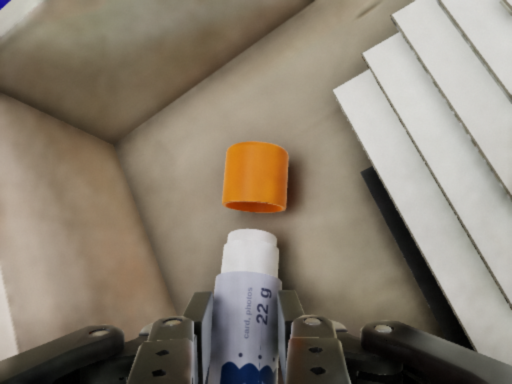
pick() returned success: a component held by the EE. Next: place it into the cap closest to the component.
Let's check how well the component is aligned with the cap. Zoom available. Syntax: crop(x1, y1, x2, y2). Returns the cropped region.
crop(100, 110, 370, 380)
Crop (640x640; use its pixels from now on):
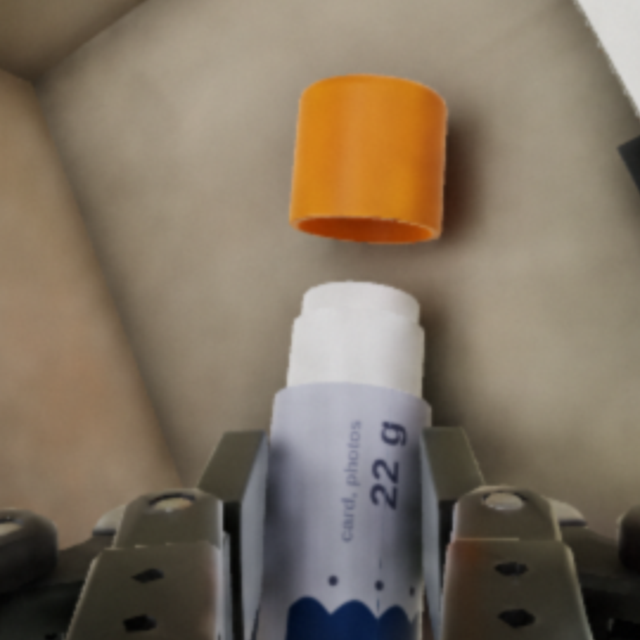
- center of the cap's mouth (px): (364, 230)
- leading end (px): (361, 303)
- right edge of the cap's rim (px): (433, 235)
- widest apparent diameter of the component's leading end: 115 px
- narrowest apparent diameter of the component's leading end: 41 px
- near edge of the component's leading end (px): (362, 282)
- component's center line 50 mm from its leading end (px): (336, 605)
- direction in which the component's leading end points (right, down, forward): [0.07, -0.89, 0.45]
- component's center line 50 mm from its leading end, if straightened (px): (340, 601)
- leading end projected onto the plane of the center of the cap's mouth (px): (365, 235)

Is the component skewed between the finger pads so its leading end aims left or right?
right

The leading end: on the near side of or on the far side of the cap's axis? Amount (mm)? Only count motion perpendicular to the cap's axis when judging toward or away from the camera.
Hard to tell from this view: somewhere between 3 mm to the near side and 8 mm to the far side. A closer look or another angle would help.

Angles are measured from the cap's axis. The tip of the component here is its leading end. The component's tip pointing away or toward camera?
away

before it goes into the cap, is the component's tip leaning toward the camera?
no

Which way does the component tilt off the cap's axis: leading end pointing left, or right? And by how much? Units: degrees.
right, 1 degree
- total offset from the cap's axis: 5 mm
